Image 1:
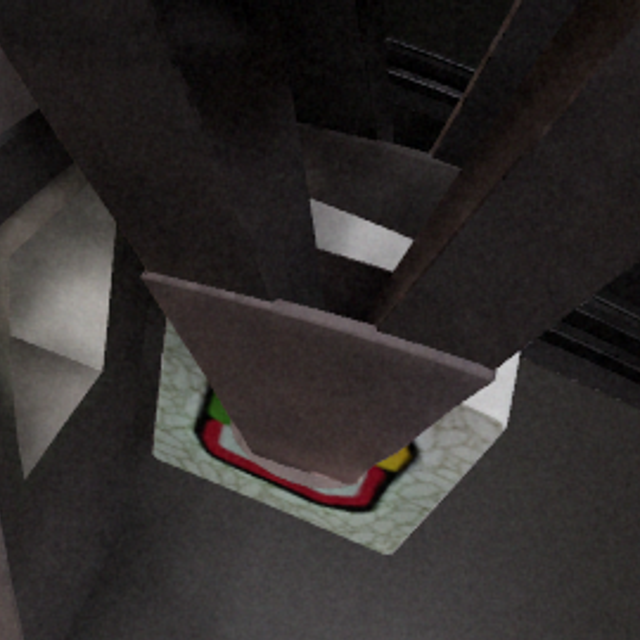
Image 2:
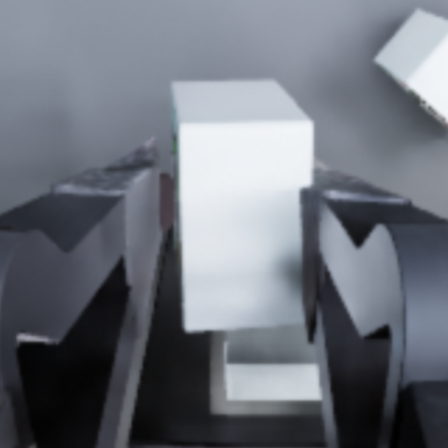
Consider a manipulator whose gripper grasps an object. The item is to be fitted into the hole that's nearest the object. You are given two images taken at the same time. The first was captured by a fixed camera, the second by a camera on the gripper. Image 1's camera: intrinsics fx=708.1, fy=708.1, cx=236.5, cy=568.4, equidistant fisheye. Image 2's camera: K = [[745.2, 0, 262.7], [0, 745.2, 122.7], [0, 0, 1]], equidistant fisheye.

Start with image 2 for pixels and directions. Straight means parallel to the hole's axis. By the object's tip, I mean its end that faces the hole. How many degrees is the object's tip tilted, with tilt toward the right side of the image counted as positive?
2°

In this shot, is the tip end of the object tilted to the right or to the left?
It's tilted to the right.

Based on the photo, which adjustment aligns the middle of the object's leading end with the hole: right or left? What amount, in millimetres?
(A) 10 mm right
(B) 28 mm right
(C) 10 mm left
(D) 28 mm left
A

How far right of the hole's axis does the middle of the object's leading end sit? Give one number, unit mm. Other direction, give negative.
-10

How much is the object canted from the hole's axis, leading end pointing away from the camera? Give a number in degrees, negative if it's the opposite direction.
0

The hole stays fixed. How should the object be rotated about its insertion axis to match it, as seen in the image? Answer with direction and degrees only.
clockwise 7 degrees

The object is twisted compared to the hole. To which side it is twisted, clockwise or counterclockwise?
Counterclockwise

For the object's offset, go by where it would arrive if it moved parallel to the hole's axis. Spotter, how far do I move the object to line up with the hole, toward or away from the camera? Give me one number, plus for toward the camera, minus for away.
+1 mm

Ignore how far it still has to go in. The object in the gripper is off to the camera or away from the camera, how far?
Away from the camera, 1 mm.
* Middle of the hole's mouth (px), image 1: [65, 327]
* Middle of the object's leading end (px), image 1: [192, 324]
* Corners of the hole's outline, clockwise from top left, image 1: [4, 261], [123, 154], [103, 369], [22, 484]
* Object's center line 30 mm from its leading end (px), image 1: [413, 416]
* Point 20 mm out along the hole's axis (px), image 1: [220, 389]
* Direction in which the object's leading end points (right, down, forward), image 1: [-0.92, -0.39, -0.01]
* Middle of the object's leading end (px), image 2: [233, 285]
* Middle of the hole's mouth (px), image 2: [284, 346]
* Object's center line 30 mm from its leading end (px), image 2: [233, 133]
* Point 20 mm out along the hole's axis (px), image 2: [290, 254]
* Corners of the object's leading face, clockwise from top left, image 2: [174, 250], [272, 246], [306, 327], [184, 335]
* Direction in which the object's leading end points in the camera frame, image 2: [-0.01, 0.97, 0.25]
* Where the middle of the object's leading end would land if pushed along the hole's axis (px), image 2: [232, 340]
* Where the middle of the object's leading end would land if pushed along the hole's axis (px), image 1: [105, 291]
